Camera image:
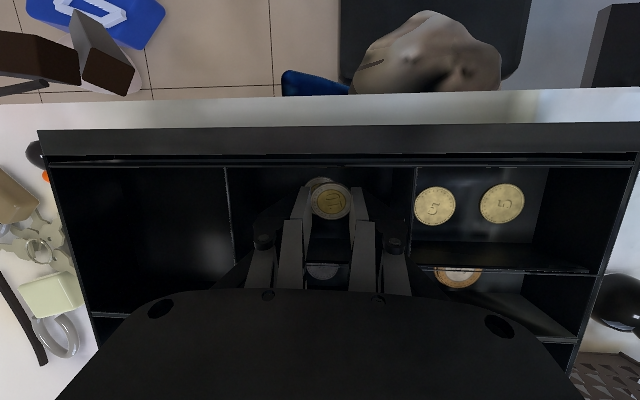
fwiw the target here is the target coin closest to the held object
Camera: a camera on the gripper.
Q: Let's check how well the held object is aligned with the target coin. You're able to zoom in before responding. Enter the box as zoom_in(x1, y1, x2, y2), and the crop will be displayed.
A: zoom_in(270, 150, 390, 270)
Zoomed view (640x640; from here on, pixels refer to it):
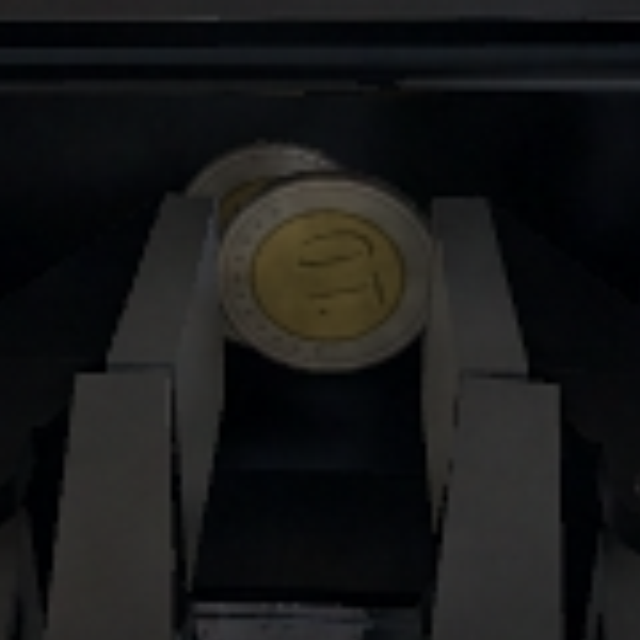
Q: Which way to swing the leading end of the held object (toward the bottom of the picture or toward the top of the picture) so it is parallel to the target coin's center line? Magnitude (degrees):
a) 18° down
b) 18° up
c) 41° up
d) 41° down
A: a
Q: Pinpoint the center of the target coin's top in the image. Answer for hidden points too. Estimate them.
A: (273, 249)
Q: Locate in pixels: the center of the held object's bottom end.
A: (327, 270)
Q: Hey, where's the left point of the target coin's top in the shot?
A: (167, 247)
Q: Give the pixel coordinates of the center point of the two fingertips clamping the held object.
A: (323, 301)
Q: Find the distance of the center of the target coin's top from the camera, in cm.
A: 14.5 cm
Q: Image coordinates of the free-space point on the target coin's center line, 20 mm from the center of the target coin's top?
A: (260, 288)
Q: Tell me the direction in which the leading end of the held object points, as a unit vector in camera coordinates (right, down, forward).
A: [0.06, -0.52, 0.85]
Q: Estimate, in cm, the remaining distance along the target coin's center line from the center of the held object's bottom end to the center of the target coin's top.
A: Unclear when looking along the axis: about 0.00 to 1.30 cm. A side view would settle it.
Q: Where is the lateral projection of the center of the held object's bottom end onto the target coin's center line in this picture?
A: (267, 266)
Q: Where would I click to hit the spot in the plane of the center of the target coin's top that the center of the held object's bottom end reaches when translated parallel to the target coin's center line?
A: (329, 252)
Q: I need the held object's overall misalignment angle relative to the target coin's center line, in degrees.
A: 18
